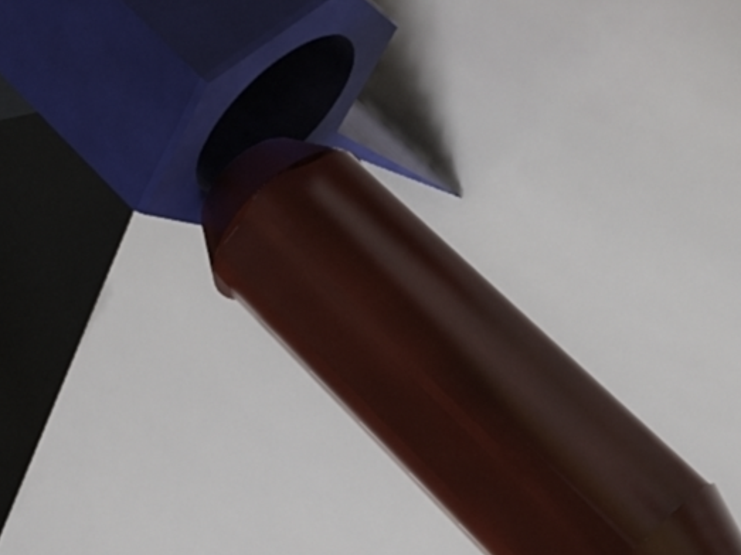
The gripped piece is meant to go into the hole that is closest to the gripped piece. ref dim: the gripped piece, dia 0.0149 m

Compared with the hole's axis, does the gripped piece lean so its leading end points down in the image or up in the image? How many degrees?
1 deg down
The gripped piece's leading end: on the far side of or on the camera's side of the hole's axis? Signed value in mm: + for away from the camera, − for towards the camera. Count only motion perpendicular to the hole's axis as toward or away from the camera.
+2.6
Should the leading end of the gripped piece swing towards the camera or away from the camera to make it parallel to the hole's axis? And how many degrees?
11 deg towards
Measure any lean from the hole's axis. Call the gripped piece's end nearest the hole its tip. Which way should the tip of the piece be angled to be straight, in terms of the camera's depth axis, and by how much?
Toward the camera, 11°
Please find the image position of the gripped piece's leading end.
(245, 180)
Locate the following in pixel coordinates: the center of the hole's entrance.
(278, 115)
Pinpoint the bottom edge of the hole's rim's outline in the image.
(202, 189)
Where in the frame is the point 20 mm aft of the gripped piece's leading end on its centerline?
(411, 343)
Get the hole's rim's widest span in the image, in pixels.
210
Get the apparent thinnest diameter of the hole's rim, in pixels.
79
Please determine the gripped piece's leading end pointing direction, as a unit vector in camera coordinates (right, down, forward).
[-0.70, -0.59, 0.40]
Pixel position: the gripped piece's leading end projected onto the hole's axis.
(286, 123)
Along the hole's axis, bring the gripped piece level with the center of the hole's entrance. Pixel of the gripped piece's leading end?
(236, 172)
